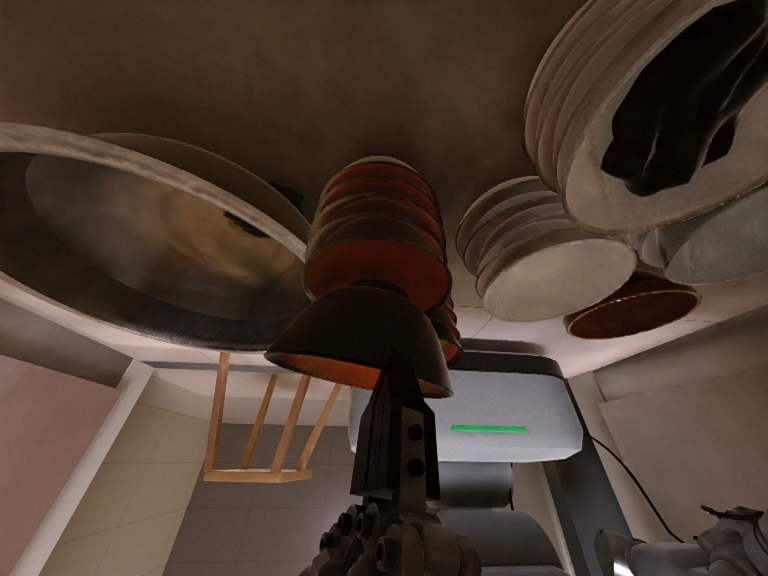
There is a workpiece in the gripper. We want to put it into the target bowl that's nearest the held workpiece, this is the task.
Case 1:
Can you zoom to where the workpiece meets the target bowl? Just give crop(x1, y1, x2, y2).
crop(260, 130, 520, 390)
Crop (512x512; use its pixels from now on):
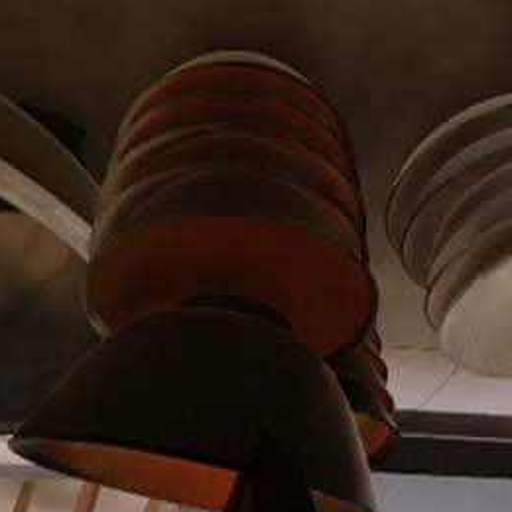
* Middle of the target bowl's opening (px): (230, 318)
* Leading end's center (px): (233, 326)
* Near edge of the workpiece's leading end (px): (234, 293)
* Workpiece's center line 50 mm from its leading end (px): (205, 447)
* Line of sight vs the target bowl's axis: 55°
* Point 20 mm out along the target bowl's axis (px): (228, 359)
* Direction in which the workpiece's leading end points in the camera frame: [0.19, -0.85, 0.49]
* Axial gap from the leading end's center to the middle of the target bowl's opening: 7.5 mm
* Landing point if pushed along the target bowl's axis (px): (234, 311)
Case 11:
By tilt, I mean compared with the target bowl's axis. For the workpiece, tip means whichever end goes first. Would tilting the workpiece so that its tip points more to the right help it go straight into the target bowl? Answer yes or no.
no
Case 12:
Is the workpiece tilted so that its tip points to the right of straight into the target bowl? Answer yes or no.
yes
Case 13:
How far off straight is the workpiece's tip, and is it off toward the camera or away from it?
6°, toward the camera
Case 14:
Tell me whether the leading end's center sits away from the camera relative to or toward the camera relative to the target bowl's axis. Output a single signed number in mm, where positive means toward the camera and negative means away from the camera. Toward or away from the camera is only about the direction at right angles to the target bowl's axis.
5.4
